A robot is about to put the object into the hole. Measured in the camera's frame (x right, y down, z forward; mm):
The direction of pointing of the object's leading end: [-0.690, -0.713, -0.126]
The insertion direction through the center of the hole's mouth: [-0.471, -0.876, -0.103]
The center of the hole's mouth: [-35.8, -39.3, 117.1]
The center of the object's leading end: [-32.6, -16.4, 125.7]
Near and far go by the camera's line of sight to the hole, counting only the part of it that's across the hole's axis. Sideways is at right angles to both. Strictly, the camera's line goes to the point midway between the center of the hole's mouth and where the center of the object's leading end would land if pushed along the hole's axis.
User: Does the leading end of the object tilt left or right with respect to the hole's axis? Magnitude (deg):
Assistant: 16° left
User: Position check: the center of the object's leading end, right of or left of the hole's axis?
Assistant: Left
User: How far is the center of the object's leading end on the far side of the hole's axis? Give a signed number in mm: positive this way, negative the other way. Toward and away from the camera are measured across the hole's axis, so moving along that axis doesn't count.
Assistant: +7
